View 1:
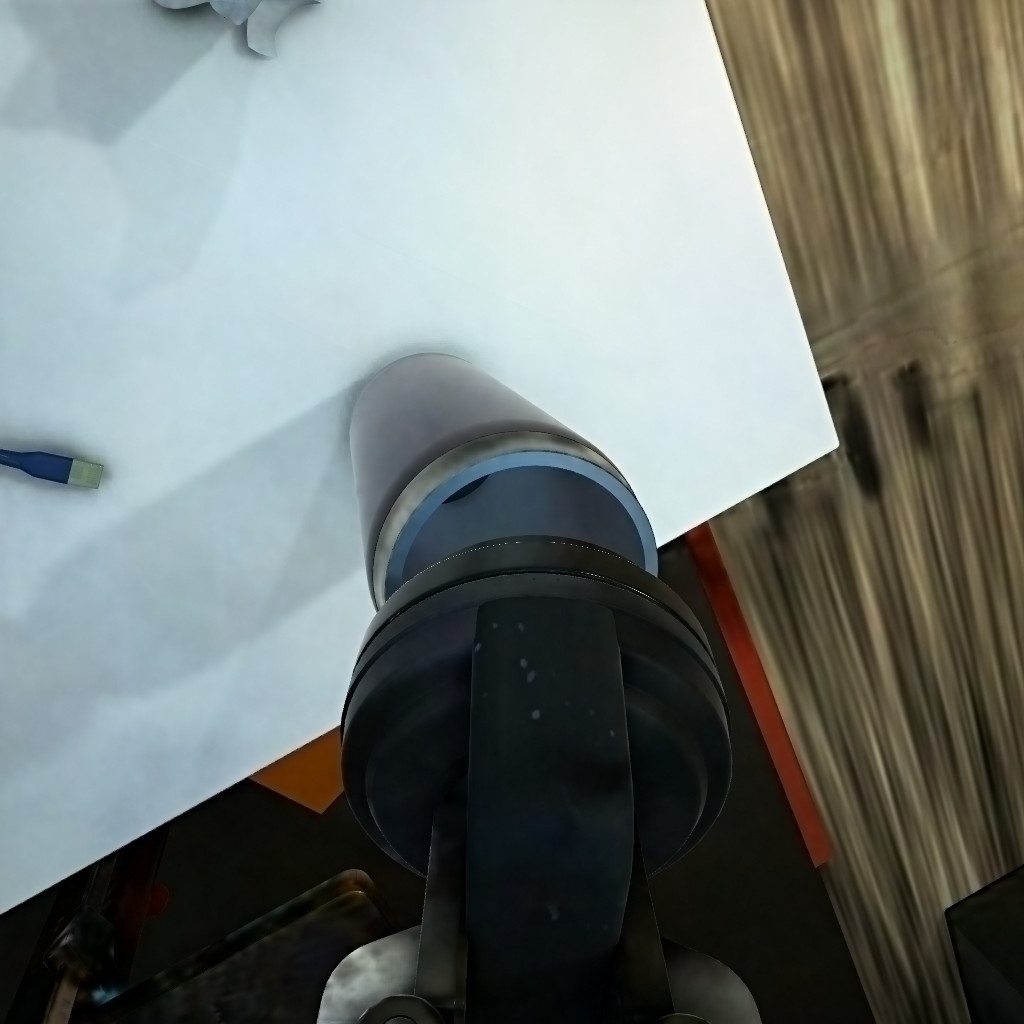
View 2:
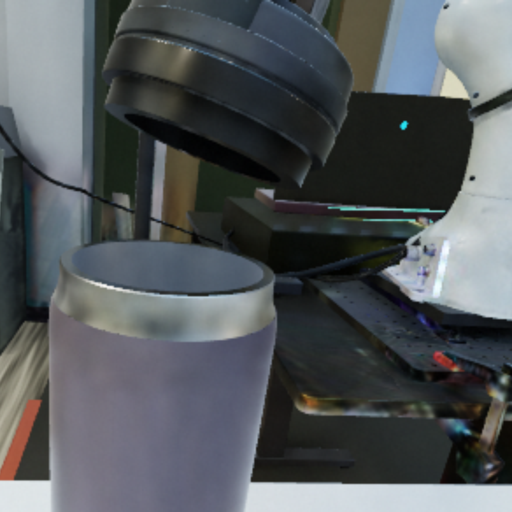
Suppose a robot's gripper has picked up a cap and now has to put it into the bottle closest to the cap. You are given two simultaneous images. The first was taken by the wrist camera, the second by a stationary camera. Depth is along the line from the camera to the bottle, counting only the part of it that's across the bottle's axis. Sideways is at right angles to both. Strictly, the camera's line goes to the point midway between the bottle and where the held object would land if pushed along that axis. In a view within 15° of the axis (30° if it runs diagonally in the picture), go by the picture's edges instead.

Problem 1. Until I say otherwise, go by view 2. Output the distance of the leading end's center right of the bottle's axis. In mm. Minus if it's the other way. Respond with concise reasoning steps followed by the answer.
Leading end at [202, 149], bottle at [167, 262]
Gap along the axis ≈ 39.9 mm
Pushed straight in, it lands at [190, 265]
Its miss has a component of 23.2 px right
Scale that way ≈ 2.73 px/mm
Offset = 23.2 / 2.73 = 8.5 mm
=> 8.5

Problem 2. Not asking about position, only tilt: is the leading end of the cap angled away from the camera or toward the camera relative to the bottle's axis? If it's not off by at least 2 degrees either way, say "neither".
toward

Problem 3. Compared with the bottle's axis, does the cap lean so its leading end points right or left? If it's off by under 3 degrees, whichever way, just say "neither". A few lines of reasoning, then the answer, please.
Leading end at [202, 149]
30 mm back along its center line: [239, 57]
If it were straight, that would be at [212, 48]
The difference has a component of 27.7 px right
At about 3.17 px/mm, that's 27.7 / 3.17 = 8.7 mm
Its tail end leans asin(8.7 / 30) = 17° that way, so its leading end points left
=> left

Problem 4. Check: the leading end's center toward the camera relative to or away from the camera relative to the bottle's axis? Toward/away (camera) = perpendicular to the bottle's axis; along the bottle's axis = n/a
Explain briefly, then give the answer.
View 2: leading end at [202, 149], bottle at [167, 262]
View 1: leading end at [533, 665], bottle at [527, 588]
Let g be the gap along the axis, d the offset away from view 2's camera, and s the offset to the right in view 2
s ≈ 8.5 mm
In view 2 it looks 38.2 mm out along the axis: 0.97 g + 0.25 d - 0.01 s = 38.2
In view 1 it looks 15.5 mm out along the axis: 0.46 g + 0.87 d - 0.16 s = 15.5
Solving: g = 39.9 mm, d = -1.7 mm
=> toward

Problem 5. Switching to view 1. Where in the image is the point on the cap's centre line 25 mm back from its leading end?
[534, 751]

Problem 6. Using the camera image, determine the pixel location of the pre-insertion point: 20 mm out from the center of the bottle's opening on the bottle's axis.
[546, 619]

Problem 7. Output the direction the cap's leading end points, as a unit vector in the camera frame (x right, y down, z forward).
[0.01, -0.50, 0.86]

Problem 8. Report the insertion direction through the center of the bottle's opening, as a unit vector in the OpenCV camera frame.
[-0.23, -0.30, 0.93]

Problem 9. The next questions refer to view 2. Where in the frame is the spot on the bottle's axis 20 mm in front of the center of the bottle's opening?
[172, 207]

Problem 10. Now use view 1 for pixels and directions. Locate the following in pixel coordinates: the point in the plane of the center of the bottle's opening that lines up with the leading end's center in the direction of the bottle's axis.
[496, 594]
